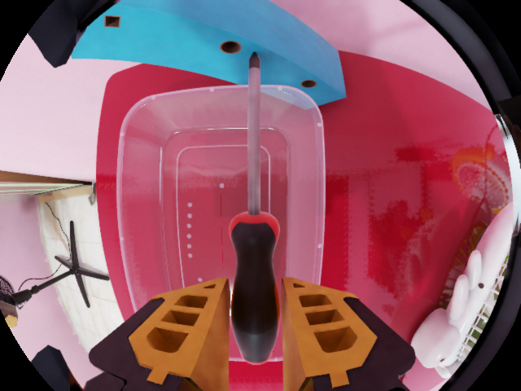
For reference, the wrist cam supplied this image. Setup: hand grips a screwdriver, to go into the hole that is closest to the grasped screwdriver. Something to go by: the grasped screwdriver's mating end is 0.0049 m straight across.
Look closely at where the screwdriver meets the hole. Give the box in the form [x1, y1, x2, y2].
[210, 10, 310, 110]
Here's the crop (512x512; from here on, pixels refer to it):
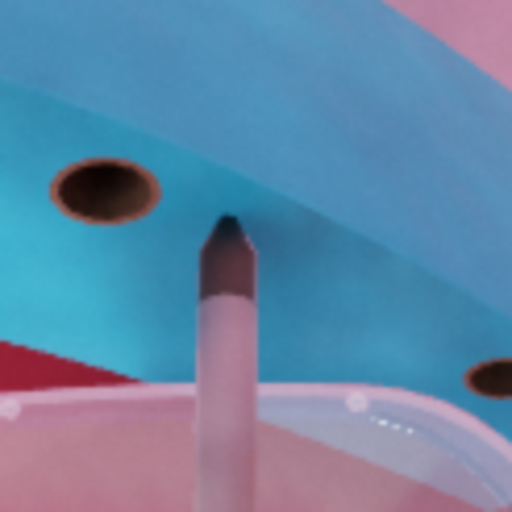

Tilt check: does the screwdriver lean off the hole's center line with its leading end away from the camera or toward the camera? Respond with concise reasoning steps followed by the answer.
Leading end at [228, 217]
20 mm back along its center line: [225, 426]
If it were straight, that would be at [224, 412]
The difference has a component of 15.2 px away from the camera
At about 6.08 px/mm, that's 15.2 / 6.08 = 2.5 mm
Its rear end leans asin(2.5 / 20) = 7° that way, so its leading end points toward the camera
So: toward

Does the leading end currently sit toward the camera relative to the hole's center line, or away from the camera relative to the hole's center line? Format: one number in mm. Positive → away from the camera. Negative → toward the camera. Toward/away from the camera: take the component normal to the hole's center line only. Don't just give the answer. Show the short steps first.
Leading end at [228, 217], hole at [105, 192]
Gap along the axis ≈ 0.6 mm
Pushed straight in, it lands at [228, 212]
Its miss has a component of 16.1 px away from the camera
Scale that way ≈ 7.36 px/mm
Offset = 16.1 / 7.36 = 2.2 mm
So: 2.2

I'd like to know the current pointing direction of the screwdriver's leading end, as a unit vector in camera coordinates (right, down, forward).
[0.00, -0.99, -0.15]

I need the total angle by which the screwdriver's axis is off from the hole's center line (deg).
7°
